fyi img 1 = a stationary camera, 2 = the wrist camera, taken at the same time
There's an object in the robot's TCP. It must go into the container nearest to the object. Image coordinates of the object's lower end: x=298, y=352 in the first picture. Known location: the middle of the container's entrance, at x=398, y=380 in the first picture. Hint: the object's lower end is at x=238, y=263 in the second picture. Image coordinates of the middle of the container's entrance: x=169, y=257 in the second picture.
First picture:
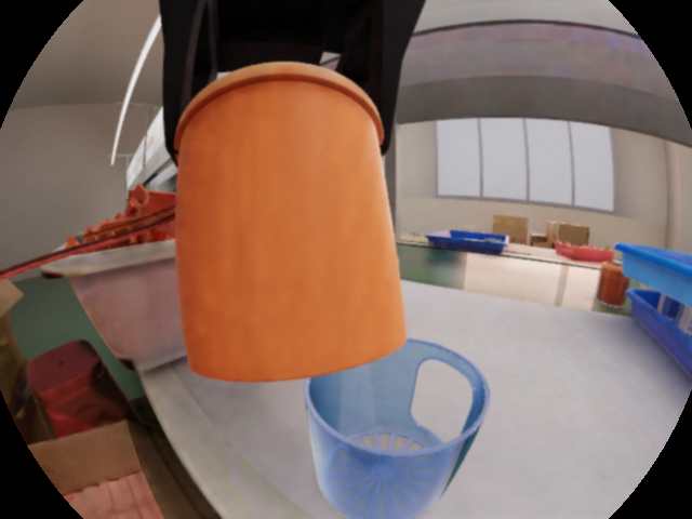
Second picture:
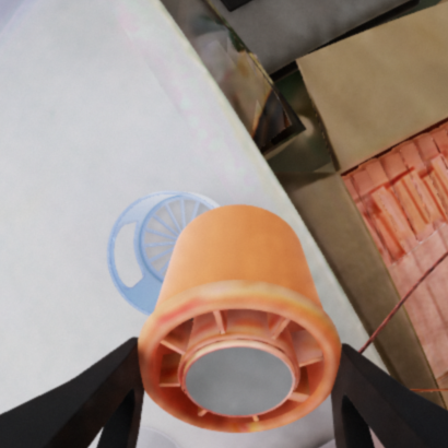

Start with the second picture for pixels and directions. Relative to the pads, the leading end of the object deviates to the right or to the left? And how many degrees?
Left, 1°
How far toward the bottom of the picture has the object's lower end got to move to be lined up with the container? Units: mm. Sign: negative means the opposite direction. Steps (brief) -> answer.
Leading end at x=238, y=263, container at x=169, y=257
Gap along the axis ≈ 17.1 mm
Pushed straight in, it lands at x=238, y=256
Its miss has a component of 1.1 px toward the top of the picture
Scale that way ≈ 2.36 px/mm
Offset = 1.1 / 2.36 = 0.5 mm
Final answer: 0.5
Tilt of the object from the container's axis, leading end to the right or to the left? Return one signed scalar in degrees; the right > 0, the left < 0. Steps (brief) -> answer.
Leading end at x=238, y=263
50 mm back along its center line: x=238, y=360
If it were straight, that would be at x=237, y=296
The difference has a component of 1.4 px to the right
At about 3.71 px/mm, that's 1.4 / 3.71 = 0.4 mm
Its rear end leans asin(0.4 / 50) = 0° that way
Final answer: 0
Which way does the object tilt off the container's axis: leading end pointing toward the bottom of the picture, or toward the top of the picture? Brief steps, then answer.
Leading end at x=238, y=263
50 mm back along its center line: x=238, y=360
If it were straight, that would be at x=237, y=296
The difference has a component of 69.1 px toward the bottom of the picture
At about 3.49 px/mm, that's 69.1 / 3.49 = 19.8 mm
Its rear end leans asin(19.8 / 50) = 23° that way, so its leading end points toward the top of the picture
Final answer: Up
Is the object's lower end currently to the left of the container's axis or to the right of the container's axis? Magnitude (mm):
Right, 28.8 mm
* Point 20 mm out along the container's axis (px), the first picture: x=405, y=321
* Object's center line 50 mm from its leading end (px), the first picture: x=279, y=159
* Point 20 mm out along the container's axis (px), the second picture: x=161, y=265
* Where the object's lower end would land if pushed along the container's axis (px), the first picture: x=303, y=405
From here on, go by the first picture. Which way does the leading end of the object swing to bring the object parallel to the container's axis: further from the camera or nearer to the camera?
Further
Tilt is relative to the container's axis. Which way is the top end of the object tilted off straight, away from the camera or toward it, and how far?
Away from the camera, 21 degrees
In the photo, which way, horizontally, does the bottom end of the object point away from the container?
Right
